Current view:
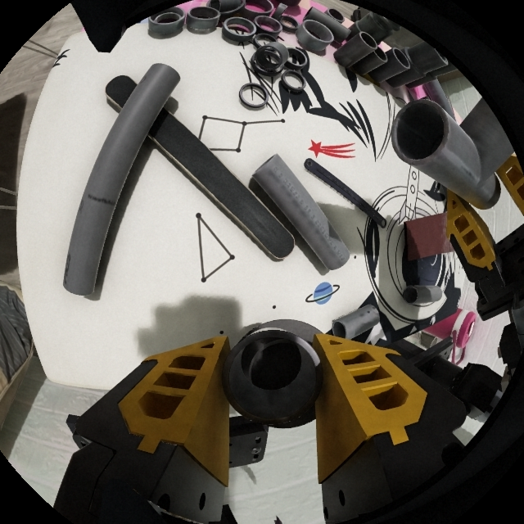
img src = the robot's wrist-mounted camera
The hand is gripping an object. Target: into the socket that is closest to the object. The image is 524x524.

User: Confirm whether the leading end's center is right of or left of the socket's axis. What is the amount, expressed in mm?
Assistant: left, 8 mm
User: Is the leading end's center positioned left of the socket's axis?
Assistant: yes
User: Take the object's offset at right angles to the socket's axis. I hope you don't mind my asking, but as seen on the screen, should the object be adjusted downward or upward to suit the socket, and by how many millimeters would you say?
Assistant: Downward, 6 mm
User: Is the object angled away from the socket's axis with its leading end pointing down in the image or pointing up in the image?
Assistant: up
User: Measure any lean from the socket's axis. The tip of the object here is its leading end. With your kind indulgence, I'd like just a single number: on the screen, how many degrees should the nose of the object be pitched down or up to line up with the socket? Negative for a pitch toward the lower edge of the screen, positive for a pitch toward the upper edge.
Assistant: -13°
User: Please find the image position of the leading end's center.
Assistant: (271, 361)
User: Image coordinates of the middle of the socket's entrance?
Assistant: (285, 373)
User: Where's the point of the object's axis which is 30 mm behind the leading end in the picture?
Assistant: (272, 376)
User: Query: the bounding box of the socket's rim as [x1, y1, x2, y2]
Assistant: [248, 338, 321, 408]
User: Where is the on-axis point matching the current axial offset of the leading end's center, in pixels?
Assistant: (287, 373)
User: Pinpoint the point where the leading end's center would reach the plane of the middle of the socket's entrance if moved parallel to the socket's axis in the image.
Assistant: (271, 362)
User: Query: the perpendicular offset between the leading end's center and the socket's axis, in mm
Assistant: 10 mm
